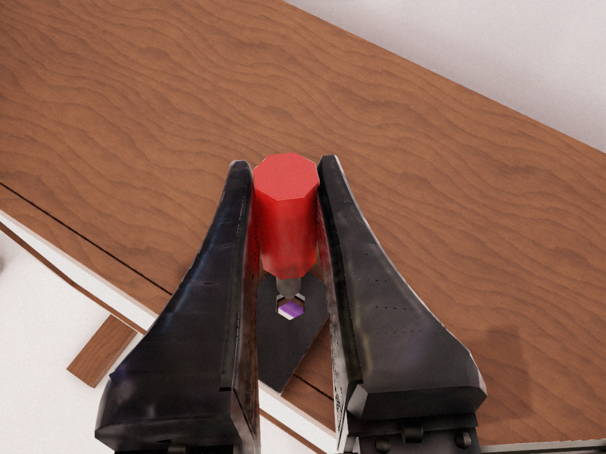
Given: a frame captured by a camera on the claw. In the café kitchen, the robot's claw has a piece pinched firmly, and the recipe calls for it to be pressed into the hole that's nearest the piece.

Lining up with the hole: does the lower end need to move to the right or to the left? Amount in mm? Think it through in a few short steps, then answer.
Lower end at (288, 293), hole at (290, 304)
Gap along the axis ≈ 2.0 mm
Pushed straight in, it lands at (289, 295)
Its miss has a component of 1.4 px to the left
Scale that way ≈ 2.92 px/mm
Offset = 1.4 / 2.92 = 0.5 mm
=> 0.5 mm right
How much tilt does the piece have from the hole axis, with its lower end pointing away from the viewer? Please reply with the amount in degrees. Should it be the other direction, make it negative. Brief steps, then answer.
Lower end at (288, 293)
50 mm back along its center line: (286, 196)
If it were straight, that would be at (288, 234)
The difference has a component of 40.4 px away from the viewer
At about 3.5 px/mm, that's 40.4 / 3.5 = 11.5 mm
Its tail end leans asin(11.5 / 50) = 13° that way, so its lower end points toward the viewer
=> -13
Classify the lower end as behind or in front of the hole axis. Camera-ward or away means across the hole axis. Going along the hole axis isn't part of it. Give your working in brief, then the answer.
Lower end at (288, 293), hole at (290, 304)
Gap along the axis ≈ 2.0 mm
Pushed straight in, it lands at (289, 295)
Its miss has a component of 8.7 px away from the viewer
Scale that way ≈ 2.82 px/mm
Offset = 8.7 / 2.82 = 3.1 mm
=> Behind
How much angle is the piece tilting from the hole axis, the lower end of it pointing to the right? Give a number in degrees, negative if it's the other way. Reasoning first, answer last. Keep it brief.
Lower end at (288, 293)
50 mm back along its center line: (286, 196)
If it were straight, that would be at (288, 234)
The difference has a component of 1.1 px to the left
At about 3.9 px/mm, that's 1.1 / 3.9 = 0.3 mm
Its tail end leans asin(0.3 / 50) = 0° that way
=> 0
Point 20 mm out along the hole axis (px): (290, 285)
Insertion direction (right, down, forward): [-0.02, 0.42, 0.91]
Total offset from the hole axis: 3.1 mm
